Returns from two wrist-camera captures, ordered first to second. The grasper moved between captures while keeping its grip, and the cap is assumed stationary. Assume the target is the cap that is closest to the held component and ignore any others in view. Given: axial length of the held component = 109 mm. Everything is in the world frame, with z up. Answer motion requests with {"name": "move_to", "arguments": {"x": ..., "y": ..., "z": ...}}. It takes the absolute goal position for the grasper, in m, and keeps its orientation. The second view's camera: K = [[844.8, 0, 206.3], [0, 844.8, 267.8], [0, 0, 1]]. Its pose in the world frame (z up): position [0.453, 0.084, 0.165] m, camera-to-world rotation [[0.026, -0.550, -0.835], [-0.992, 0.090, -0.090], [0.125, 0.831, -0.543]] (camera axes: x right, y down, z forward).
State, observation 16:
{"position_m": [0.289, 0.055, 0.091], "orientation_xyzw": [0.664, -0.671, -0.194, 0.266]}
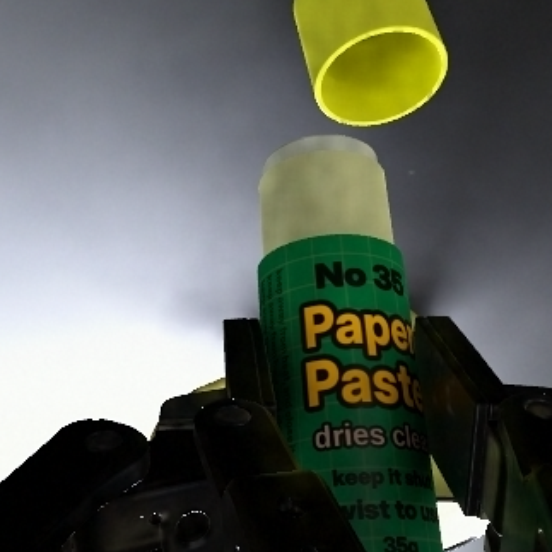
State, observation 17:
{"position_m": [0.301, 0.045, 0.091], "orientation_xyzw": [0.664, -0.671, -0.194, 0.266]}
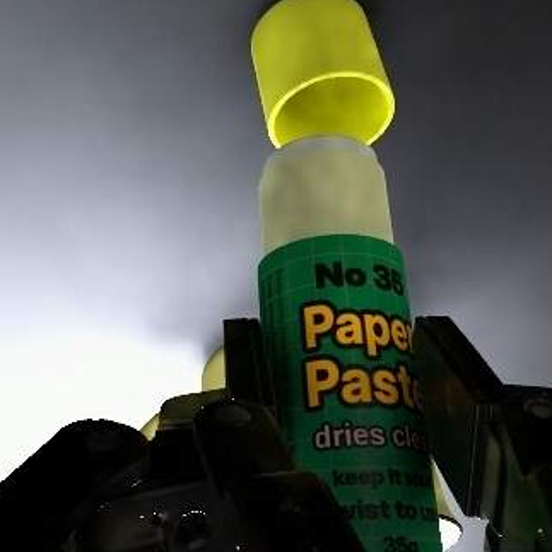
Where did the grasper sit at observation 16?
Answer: [0.289, 0.055, 0.091]
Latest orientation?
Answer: [0.664, -0.671, -0.194, 0.266]
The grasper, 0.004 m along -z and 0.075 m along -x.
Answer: {"name": "move_to", "arguments": {"x": 0.226, "y": 0.045, "z": 0.087}}
